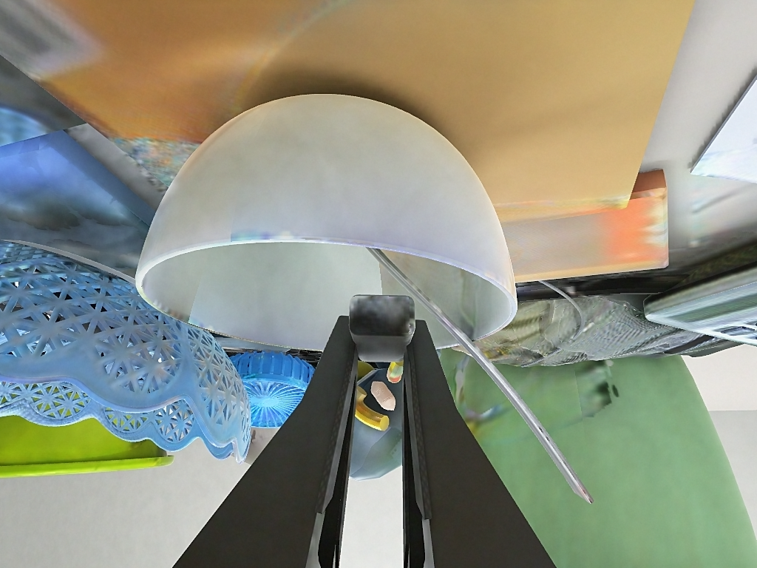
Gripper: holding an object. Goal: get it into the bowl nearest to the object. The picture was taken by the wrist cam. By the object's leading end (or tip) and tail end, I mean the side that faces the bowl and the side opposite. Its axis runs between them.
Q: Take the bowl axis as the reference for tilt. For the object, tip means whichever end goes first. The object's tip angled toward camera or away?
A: toward
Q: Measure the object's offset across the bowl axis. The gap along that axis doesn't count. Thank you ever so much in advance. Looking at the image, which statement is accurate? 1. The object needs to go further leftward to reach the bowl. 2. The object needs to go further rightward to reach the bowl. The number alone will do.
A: 1
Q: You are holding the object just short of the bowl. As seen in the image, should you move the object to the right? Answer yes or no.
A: No
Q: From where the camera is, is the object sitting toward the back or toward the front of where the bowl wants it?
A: front
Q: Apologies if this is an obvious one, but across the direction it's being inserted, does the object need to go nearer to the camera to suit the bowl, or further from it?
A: further
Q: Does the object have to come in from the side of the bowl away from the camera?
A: No
